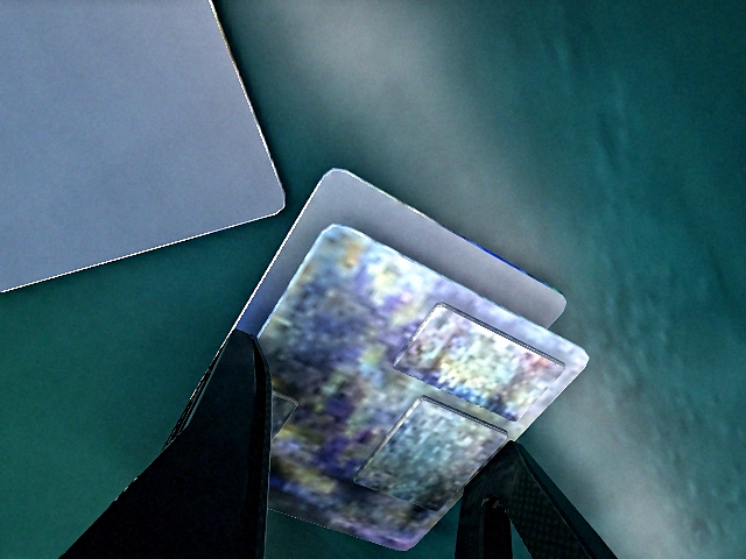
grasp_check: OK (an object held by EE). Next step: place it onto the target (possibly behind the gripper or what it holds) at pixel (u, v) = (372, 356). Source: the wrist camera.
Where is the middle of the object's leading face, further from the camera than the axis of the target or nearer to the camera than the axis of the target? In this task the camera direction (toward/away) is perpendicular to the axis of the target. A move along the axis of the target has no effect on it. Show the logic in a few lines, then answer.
Leading end at (376, 415), target at (372, 356)
Gap along the axis ≈ 13.6 mm
Pushed straight on, it lands at (372, 371)
Its miss has a component of 15.3 px further from the camera
Scale that way ≈ 3.65 px/mm
Offset = 15.3 / 3.65 = 4.2 mm
So: Further
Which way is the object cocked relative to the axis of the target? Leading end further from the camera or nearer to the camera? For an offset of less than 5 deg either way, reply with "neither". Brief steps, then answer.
If it were straight, the object would be seen about 43° from end-on
It's seen about 44° from end-on
Its tail end leans 44 - 43 = 1° further from the camera, so its leading end points nearer to the camera
So: neither
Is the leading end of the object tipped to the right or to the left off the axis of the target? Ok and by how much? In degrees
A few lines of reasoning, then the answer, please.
Leading end at (376, 415)
10 mm back along its center line: (380, 453)
If it were straight, that would be at (379, 453)
The difference has a component of 1.3 px to the right
At about 5.46 px/mm, that's 1.3 / 5.46 = 0.2 mm
Its tail end leans asin(0.2 / 10) = 1° that way, so its leading end points to the left
So: Left, 1 deg
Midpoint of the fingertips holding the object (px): (374, 420)
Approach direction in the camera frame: [-0.05, -0.49, 0.87]
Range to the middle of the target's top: 12.4 cm
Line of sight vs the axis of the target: 37 deg
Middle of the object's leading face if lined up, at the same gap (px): (376, 399)
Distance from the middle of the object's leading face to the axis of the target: 4.2 mm
